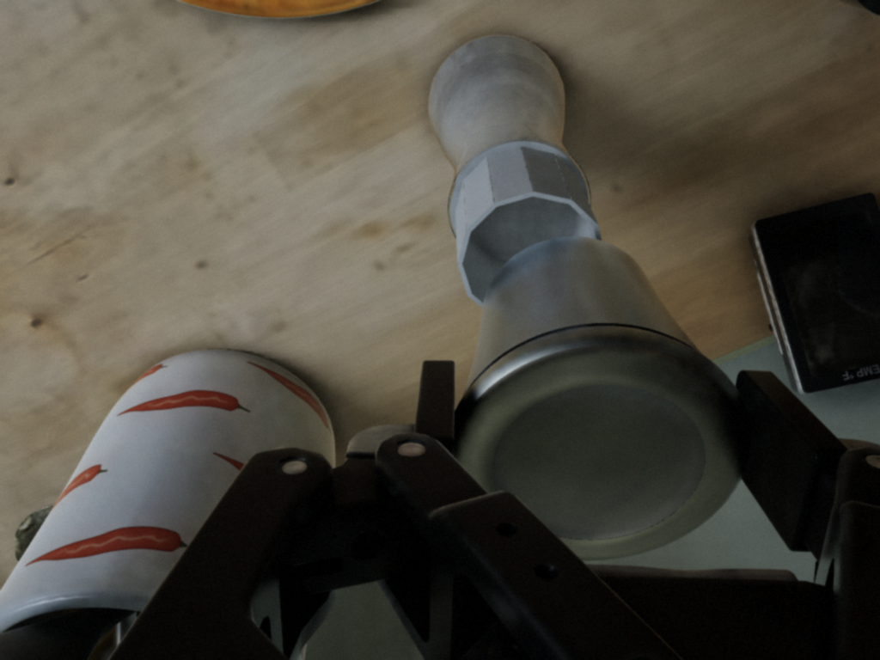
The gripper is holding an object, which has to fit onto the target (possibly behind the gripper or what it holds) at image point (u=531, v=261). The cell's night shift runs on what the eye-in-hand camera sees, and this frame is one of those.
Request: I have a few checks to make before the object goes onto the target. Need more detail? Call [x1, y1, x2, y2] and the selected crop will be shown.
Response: [300, 60, 750, 510]
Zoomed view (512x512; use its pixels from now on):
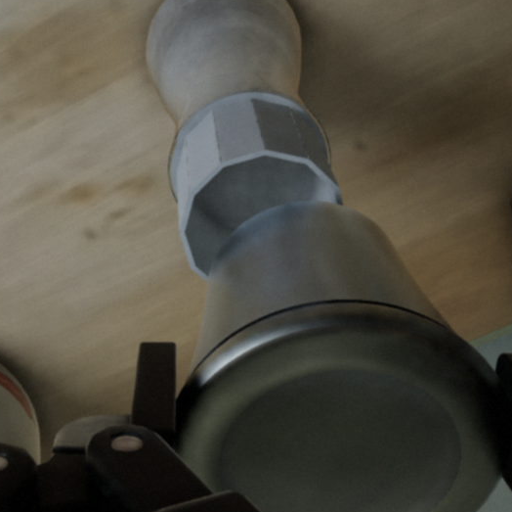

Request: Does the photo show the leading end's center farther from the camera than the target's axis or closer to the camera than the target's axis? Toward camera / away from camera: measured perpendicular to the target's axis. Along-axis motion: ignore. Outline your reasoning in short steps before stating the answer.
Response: Leading end at [303, 286], target at [263, 229]
Gap along the axis ≈ 9.7 mm
Pushed straight on, it lands at [298, 268]
Its miss has a component of 46.0 px farther from the camera
Scale that way ≈ 3.43 px/mm
Offset = 46.0 / 3.43 = 13.4 mm
Final answer: farther

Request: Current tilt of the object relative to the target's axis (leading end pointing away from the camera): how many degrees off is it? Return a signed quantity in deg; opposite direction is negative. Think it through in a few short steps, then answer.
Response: Leading end at [303, 286]
50 mm back along its center line: [329, 418]
If it were straight, that would be at [339, 413]
The difference has a component of 3.1 px farther from the camera
At about 3.87 px/mm, that's 3.1 / 3.87 = 0.8 mm
Its rear end leans asin(0.8 / 50) = 1° that way, so its leading end points closer to the camera
Final answer: -1

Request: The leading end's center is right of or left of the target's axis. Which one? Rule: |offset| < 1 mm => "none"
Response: right

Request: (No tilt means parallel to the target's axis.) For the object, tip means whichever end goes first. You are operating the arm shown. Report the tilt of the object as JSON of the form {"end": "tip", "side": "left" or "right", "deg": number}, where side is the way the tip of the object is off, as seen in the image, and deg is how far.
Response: {"end": "tip", "side": "right", "deg": 3}

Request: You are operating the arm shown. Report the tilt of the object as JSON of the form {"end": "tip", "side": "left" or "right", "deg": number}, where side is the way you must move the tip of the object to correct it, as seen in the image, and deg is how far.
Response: {"end": "tip", "side": "left", "deg": 3}

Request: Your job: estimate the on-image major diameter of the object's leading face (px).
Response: 194

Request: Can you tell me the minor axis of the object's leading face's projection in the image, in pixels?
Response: 162

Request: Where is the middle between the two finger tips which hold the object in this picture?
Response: [325, 379]

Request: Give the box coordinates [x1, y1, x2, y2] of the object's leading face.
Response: [207, 200, 401, 363]

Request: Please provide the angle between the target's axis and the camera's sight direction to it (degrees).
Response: 27

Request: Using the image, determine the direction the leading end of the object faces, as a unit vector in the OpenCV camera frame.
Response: [0.04, -0.55, 0.84]
